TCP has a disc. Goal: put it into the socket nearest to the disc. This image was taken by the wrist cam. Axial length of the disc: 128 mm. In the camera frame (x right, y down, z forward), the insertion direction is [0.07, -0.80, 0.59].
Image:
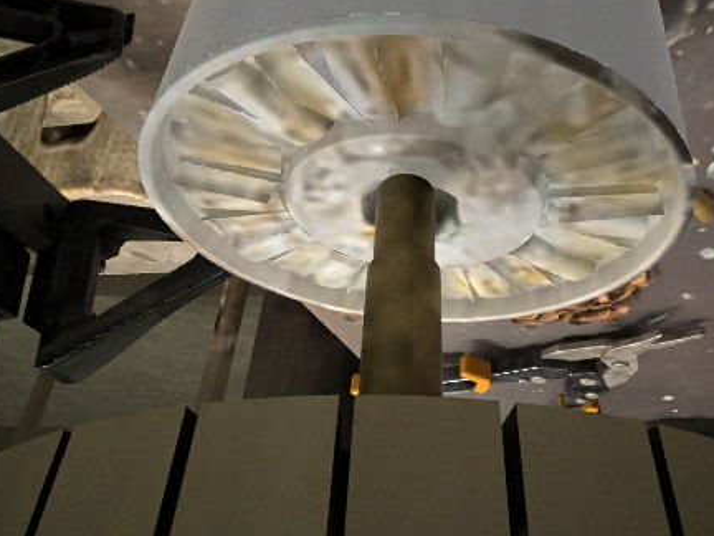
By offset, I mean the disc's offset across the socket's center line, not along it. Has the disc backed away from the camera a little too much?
No

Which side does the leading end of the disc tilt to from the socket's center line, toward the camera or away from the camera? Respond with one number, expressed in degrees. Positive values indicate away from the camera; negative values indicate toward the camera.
9

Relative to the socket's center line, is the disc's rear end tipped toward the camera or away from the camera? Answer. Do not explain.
Toward

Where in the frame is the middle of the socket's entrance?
[413, 212]

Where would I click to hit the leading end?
[405, 192]

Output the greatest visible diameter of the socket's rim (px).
101 px

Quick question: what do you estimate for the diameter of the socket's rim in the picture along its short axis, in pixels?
52 px

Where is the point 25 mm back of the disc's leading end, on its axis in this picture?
[403, 284]

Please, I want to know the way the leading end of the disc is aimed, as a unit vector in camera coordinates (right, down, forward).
[0.01, -0.70, 0.71]

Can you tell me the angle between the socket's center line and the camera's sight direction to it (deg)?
59°

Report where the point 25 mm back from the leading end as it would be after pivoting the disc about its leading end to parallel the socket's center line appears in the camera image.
[396, 293]

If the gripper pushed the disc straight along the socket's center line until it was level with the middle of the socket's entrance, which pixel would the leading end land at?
[407, 180]
